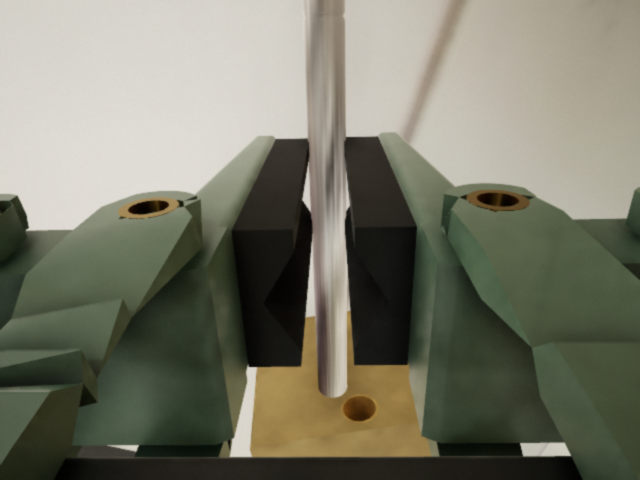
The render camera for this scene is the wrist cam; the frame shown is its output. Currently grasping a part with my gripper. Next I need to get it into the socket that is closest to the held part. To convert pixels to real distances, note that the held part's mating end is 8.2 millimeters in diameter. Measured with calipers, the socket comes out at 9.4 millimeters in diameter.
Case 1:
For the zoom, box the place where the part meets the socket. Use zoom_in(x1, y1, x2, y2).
zoom_in(290, 290, 460, 460)
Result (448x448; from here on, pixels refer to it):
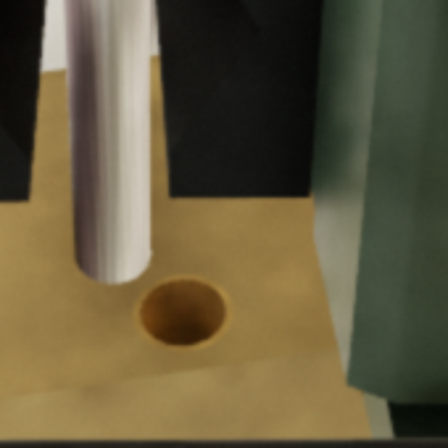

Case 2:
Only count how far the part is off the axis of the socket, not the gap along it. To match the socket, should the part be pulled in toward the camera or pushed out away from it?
Pulled in

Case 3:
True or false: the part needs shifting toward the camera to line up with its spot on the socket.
True

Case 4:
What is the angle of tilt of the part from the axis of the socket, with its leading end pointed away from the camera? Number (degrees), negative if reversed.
0.8

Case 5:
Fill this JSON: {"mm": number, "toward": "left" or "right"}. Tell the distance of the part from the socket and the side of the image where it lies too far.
{"mm": 6.8, "toward": "left"}

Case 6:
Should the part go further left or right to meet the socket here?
right

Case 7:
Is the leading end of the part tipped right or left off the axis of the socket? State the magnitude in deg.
5.3° left

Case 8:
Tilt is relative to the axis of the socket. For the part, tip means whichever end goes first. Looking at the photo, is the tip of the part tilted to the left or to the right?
To the left.

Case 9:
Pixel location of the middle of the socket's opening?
(183, 311)

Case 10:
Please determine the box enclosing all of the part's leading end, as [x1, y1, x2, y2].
[74, 230, 150, 286]

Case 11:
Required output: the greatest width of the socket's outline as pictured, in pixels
86

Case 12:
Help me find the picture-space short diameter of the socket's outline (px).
66

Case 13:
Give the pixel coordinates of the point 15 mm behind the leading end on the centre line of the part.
(109, 147)

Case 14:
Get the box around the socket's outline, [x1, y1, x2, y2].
[140, 279, 226, 346]

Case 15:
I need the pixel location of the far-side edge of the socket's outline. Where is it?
(177, 279)

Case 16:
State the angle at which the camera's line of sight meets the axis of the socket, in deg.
43.8

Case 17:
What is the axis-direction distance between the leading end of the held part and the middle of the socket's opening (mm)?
7.7

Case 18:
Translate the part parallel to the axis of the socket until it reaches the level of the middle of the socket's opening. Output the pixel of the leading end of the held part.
(120, 310)

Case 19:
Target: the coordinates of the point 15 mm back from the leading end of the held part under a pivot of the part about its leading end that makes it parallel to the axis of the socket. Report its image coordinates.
(95, 147)

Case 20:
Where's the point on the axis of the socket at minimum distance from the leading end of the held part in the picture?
(176, 258)

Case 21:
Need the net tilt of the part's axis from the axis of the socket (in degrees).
5.4
